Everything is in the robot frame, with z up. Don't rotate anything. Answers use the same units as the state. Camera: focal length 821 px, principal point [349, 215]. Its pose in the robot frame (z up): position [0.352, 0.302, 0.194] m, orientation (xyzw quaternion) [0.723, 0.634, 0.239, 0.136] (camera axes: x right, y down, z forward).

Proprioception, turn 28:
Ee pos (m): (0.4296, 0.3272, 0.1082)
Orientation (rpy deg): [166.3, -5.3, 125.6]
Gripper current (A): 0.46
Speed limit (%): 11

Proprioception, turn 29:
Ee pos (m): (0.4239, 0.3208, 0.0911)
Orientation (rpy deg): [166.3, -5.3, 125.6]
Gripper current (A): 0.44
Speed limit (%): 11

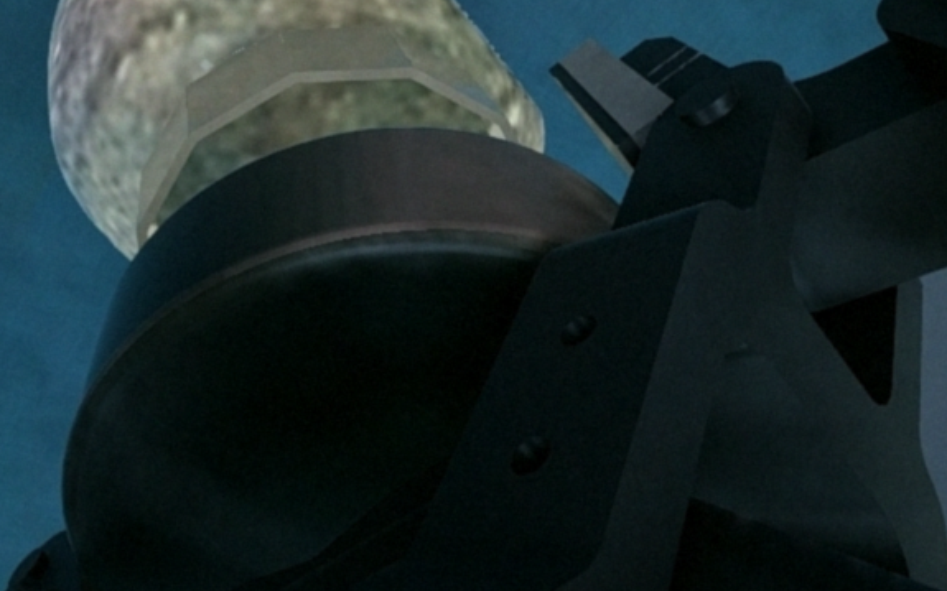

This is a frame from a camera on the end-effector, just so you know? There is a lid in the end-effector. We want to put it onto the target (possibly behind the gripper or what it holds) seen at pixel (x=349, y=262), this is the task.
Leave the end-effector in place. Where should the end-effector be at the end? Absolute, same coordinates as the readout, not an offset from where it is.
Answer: (0.4239, 0.3208, 0.0911)

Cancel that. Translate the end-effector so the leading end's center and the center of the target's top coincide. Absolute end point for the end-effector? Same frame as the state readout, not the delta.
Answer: (0.4236, 0.3204, 0.0668)
